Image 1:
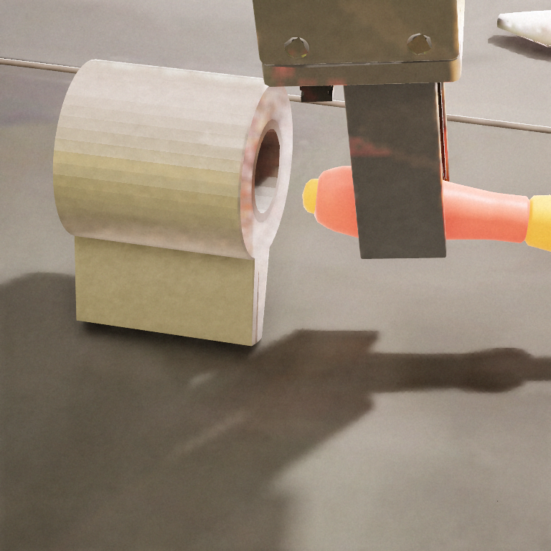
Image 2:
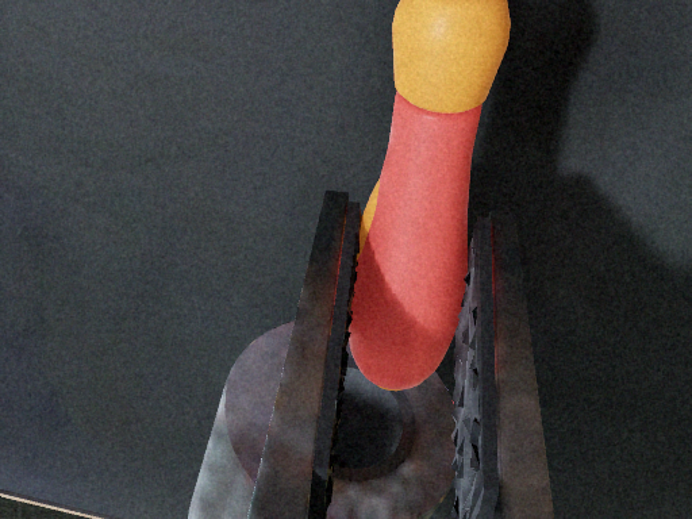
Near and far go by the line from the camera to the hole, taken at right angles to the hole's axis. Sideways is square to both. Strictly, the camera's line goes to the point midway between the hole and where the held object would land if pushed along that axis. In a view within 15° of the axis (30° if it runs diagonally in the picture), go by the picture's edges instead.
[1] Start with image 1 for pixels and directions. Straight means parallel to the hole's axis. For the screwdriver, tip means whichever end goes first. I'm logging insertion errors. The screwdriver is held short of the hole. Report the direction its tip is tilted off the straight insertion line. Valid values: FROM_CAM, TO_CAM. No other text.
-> TO_CAM
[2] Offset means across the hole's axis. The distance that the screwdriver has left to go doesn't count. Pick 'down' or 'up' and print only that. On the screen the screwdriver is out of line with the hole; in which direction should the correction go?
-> up
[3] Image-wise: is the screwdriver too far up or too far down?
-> Too far down
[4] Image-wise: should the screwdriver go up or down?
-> Up
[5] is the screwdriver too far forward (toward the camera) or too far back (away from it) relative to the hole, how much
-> too far forward, 2.9 mm
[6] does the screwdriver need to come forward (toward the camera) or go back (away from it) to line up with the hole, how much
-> back, 2.9 mm
